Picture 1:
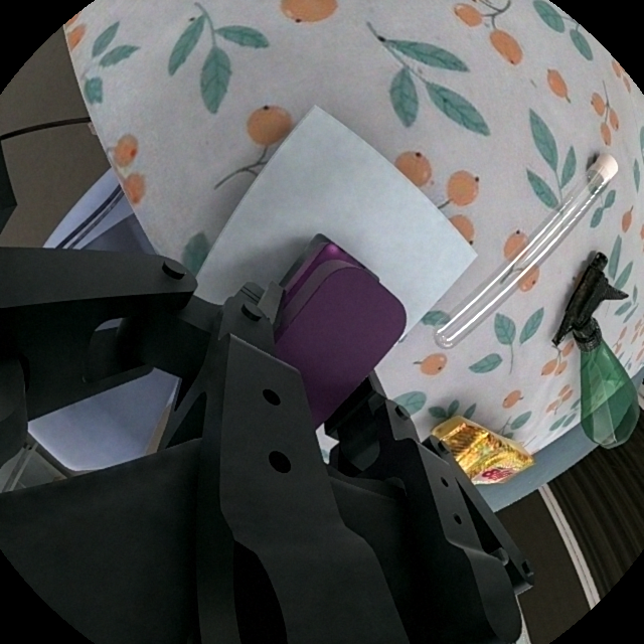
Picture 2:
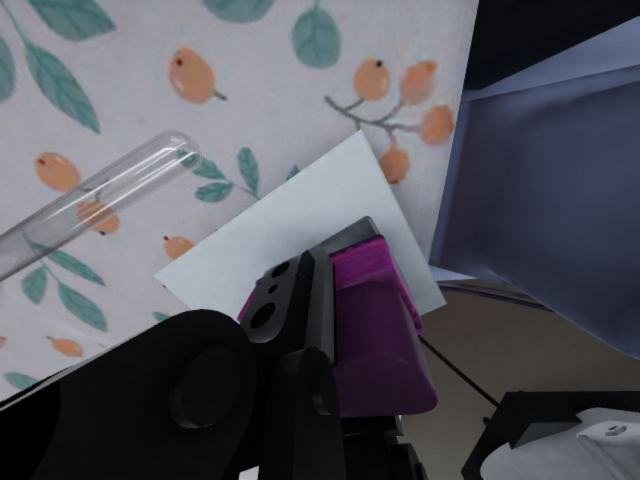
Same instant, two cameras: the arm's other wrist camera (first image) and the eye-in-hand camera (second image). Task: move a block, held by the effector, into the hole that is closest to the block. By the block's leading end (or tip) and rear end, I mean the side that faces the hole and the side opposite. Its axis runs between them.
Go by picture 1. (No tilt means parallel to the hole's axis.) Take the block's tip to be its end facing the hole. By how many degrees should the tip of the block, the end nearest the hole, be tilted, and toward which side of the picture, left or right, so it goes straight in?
3.8° to the right

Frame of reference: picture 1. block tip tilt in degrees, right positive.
-3.8

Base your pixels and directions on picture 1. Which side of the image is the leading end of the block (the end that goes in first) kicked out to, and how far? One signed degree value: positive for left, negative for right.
3.8°

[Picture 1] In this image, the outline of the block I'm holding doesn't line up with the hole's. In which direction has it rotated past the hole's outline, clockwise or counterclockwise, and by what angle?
Clockwise, 2.5°.

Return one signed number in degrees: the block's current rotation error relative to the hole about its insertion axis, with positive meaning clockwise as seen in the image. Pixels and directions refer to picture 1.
2.5

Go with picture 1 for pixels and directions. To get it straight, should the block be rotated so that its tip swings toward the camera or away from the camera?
Toward the camera

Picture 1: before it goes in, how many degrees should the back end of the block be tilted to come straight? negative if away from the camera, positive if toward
-11.5°

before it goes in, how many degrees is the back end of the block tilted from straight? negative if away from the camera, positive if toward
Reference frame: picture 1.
+11.5°
